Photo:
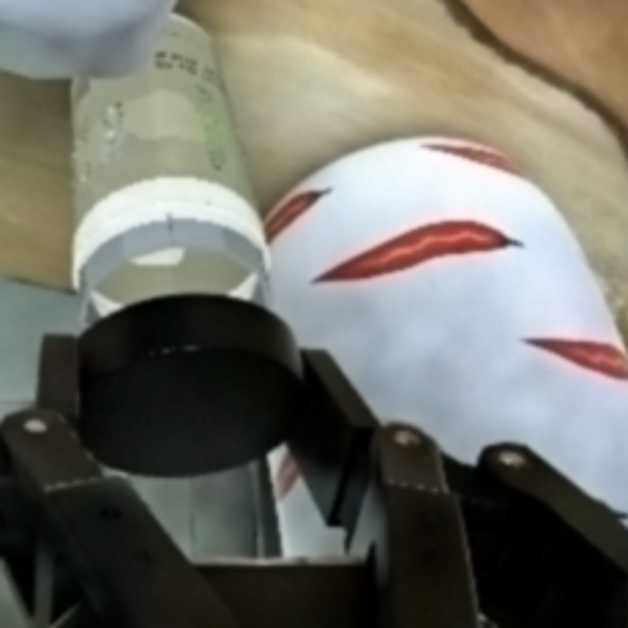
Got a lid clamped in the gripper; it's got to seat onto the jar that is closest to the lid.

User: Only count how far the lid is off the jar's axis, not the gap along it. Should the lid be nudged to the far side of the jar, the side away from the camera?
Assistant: Yes
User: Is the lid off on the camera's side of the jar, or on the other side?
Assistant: the camera's side
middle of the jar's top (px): (176, 312)
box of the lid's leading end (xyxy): [63, 292, 298, 431]
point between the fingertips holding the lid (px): (179, 377)
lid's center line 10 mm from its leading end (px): (186, 409)
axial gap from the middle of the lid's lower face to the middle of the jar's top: 0.018 m
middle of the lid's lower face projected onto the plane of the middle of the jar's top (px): (174, 306)
